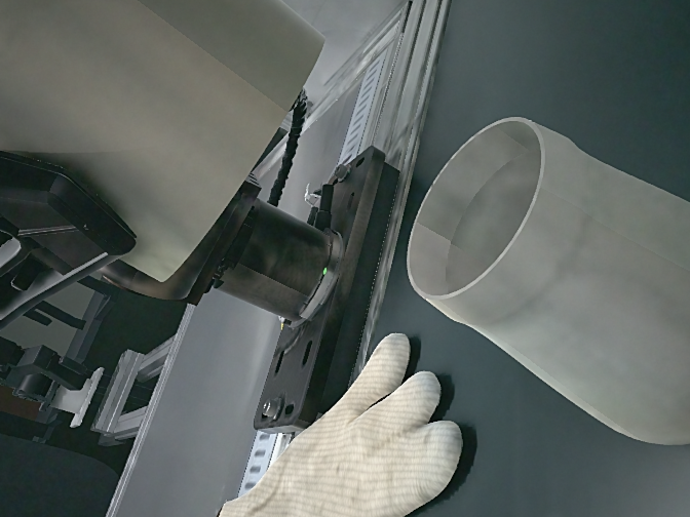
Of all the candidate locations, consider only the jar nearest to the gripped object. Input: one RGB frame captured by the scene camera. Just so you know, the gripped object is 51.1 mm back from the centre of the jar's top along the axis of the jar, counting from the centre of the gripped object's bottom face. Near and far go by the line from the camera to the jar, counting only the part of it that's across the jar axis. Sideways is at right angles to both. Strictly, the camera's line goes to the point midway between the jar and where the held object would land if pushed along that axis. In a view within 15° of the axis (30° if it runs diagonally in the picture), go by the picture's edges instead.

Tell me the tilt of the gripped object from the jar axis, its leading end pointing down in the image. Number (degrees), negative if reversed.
6

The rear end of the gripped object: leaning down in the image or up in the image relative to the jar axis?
Up

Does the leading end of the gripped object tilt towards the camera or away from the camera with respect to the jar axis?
Towards

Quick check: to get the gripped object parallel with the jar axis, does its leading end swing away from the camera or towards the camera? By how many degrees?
4 degrees away

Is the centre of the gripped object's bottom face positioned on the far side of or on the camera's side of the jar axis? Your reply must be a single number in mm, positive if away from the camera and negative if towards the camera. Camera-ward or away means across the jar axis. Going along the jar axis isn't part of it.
-12.6

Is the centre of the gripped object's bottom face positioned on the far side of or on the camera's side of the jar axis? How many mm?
12.6 mm to the camera's side

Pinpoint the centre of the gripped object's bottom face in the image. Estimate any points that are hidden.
(239, 158)

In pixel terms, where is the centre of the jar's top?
(467, 207)

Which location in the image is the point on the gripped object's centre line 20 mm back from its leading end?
(130, 83)

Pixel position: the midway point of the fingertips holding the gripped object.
(180, 85)

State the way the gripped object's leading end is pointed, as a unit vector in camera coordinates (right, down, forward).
[0.76, 0.50, 0.40]

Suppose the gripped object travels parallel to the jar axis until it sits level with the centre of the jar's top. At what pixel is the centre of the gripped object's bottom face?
(461, 276)

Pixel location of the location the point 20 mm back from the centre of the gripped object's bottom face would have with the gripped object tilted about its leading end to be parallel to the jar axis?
(122, 96)

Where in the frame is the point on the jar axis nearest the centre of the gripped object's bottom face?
(265, 85)
